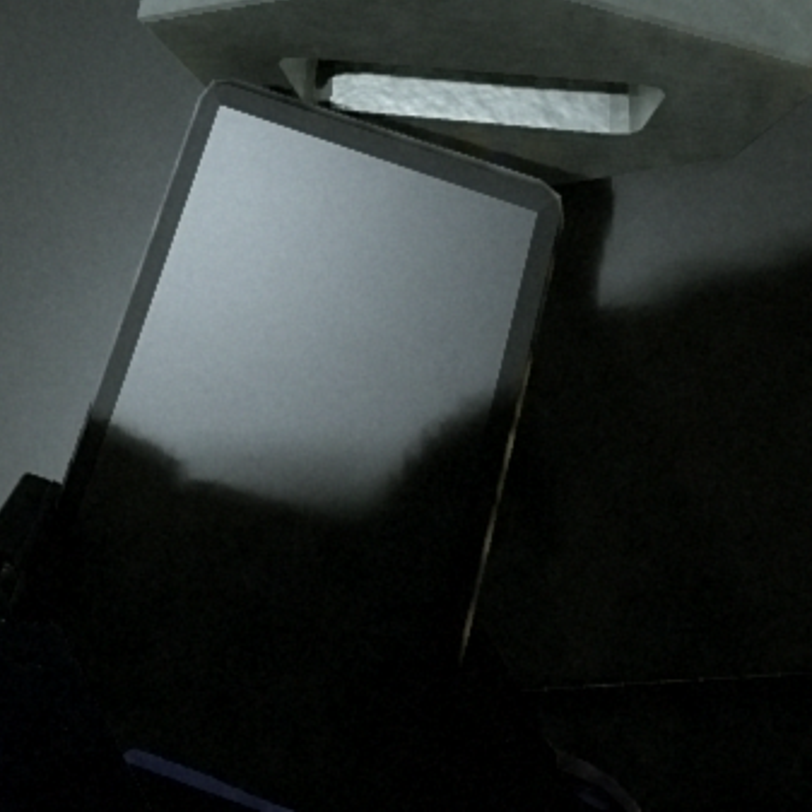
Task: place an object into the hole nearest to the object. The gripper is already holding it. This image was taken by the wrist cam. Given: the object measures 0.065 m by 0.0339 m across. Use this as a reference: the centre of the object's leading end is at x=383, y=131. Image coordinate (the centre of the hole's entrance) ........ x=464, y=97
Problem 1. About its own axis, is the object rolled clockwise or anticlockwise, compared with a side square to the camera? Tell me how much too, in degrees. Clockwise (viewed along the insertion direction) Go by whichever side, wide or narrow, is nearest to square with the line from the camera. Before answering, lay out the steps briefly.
Across its leading end, its midline runs from x=228, y=79 to x=550, y=186
Square to the camera, that would run from x=227, y=78 to x=549, y=186
So it's rolled about 1° anticlockwise
So: anticlockwise, 1°

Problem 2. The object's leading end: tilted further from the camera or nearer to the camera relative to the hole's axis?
nearer

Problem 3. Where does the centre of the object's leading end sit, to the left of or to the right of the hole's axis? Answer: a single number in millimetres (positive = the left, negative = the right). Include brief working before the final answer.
Leading end at x=383, y=131, hole at x=464, y=97
Gap along the axis ≈ 7.8 mm
Pushed straight in, it lands at x=387, y=89
Its miss has a component of 77.2 px to the left
Scale that way ≈ 5.37 px/mm
Offset = 77.2 / 5.37 = 14.4 mm
So: 14.4

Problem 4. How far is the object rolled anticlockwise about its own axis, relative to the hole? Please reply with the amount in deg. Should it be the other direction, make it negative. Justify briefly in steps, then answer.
Across its leading end, its midline runs from x=228, y=79 to x=550, y=186
Matched to the hole, that would run from x=232, y=81 to x=552, y=186
So it's rolled about 6° clockwise
So: -6

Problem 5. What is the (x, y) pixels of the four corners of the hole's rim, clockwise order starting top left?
x=272, y=55, x=671, y=86, x=636, y=136, x=306, y=106

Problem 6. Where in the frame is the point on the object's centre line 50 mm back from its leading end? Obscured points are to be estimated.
x=298, y=421

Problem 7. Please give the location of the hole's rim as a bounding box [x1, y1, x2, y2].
[272, 55, 671, 136]

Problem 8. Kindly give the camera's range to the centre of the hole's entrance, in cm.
17.1 cm

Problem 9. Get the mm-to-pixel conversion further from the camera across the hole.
1.4

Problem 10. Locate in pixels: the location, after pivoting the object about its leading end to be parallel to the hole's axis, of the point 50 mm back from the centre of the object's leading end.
x=355, y=447
